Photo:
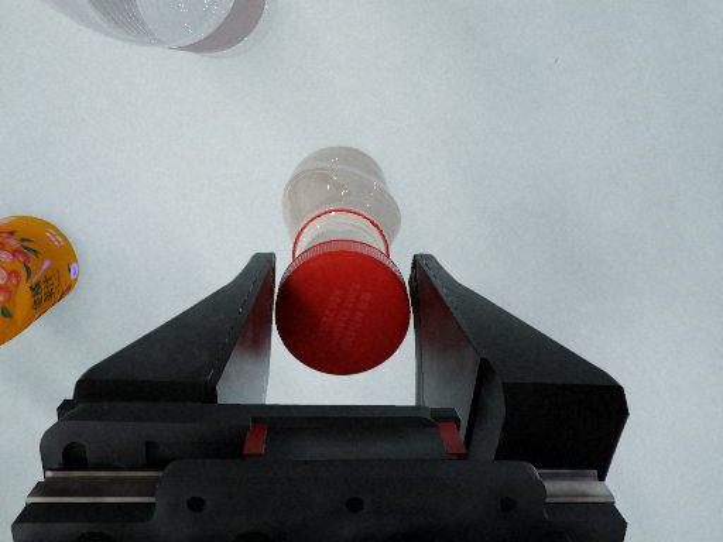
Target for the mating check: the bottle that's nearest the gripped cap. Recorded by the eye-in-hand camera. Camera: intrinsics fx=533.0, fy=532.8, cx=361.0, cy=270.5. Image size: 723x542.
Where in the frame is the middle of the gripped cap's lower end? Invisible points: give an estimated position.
(342, 301)

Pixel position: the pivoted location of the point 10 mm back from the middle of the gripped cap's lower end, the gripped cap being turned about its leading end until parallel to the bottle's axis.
(342, 315)

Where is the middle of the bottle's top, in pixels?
(340, 266)

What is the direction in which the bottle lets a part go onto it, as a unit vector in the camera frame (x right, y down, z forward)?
[-0.02, -0.36, 0.93]

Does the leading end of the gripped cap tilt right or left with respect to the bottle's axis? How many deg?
1.2° left

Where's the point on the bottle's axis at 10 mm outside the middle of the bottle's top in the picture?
(339, 275)

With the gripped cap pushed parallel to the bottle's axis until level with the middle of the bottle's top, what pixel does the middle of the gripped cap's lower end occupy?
(344, 252)

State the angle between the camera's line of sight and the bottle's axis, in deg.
20.4

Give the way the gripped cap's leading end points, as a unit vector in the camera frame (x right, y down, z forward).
[-0.04, -0.34, 0.94]

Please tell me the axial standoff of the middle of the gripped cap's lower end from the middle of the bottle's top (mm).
46.4

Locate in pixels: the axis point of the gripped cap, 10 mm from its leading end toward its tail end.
(342, 315)

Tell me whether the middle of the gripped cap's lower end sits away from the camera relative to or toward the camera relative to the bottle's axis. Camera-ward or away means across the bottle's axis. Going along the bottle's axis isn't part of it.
toward
